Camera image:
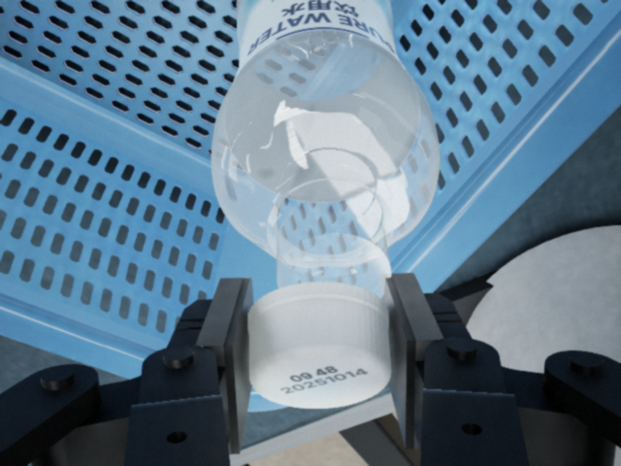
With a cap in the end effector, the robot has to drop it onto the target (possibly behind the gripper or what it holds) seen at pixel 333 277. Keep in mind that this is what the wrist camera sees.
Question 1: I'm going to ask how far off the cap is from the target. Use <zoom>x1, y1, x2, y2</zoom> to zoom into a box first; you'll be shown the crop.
<zoom>180, 140, 470, 430</zoom>
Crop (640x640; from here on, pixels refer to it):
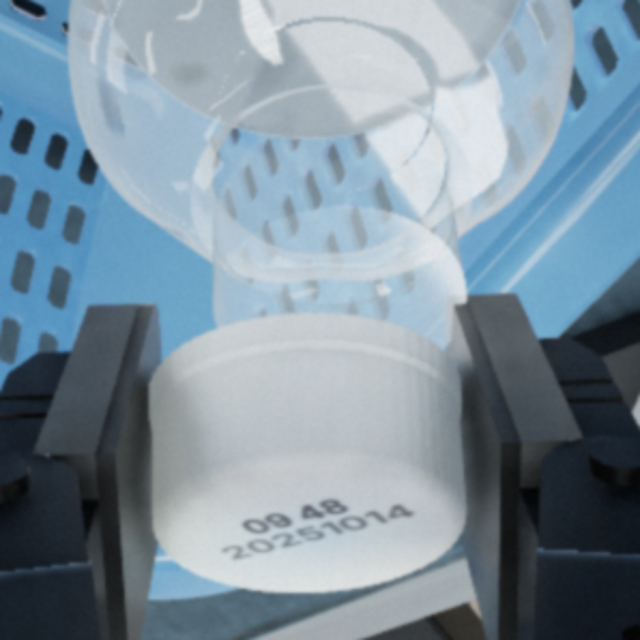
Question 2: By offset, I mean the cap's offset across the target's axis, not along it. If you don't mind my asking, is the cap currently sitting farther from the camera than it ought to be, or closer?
farther
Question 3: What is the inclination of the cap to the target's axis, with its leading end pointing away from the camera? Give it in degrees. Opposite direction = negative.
-15
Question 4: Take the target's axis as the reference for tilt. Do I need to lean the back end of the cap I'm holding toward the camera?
Yes.
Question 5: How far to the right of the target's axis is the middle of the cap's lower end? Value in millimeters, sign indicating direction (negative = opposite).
-4.0
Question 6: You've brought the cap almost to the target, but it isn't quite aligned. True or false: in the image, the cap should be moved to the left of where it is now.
False
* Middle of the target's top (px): (339, 304)
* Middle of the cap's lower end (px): (304, 394)
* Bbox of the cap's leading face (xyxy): [147, 310, 460, 465]
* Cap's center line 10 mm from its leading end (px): (308, 487)
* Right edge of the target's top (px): (468, 296)
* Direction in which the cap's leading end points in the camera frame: [-0.03, -0.81, 0.59]
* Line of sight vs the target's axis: 43°
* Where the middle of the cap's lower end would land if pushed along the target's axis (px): (302, 353)
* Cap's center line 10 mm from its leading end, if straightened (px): (308, 472)
